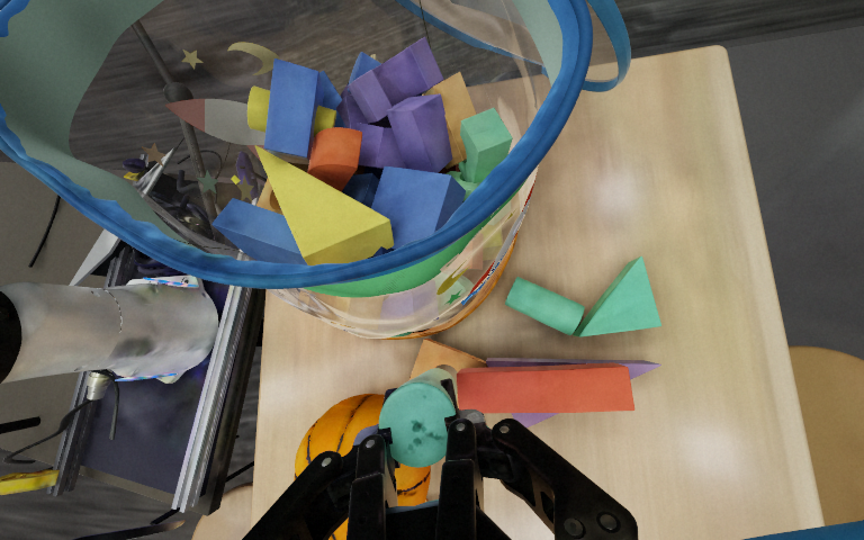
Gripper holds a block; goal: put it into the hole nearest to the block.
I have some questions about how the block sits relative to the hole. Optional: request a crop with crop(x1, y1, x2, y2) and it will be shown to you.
crop(360, 340, 490, 470)
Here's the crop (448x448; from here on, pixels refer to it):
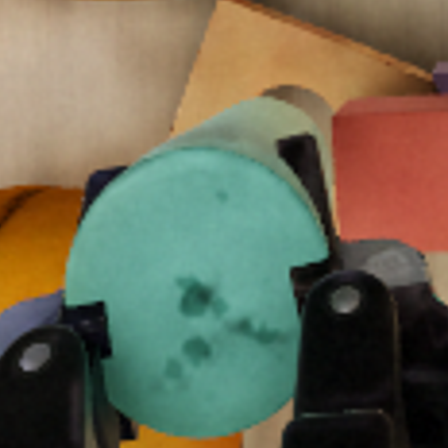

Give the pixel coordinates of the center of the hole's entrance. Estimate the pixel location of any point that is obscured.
(288, 147)

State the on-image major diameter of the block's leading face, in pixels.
144

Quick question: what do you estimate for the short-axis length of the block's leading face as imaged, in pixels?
135

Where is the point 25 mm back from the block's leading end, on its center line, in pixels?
(257, 178)

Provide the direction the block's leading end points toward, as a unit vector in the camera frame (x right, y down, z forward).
[0.08, 0.25, 0.96]

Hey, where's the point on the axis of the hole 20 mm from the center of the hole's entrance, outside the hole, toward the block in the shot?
(277, 157)

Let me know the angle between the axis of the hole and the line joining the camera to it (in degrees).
13

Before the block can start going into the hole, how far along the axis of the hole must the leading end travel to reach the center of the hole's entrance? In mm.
Hard to tell when looking along the axis: about 51 to 91 mm. A side view would settle it.

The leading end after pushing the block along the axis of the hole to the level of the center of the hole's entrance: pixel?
(299, 133)

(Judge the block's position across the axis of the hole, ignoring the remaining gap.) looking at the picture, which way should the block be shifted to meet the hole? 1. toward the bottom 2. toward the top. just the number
1

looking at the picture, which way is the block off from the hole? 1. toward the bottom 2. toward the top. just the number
2

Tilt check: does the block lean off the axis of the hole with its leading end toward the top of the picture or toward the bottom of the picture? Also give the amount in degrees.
5° down

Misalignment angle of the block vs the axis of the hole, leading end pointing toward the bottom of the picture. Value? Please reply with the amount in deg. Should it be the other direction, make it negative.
+5

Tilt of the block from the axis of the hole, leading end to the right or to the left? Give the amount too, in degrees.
7° left

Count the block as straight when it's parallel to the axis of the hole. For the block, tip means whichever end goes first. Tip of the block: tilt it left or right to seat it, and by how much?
Right by 7°
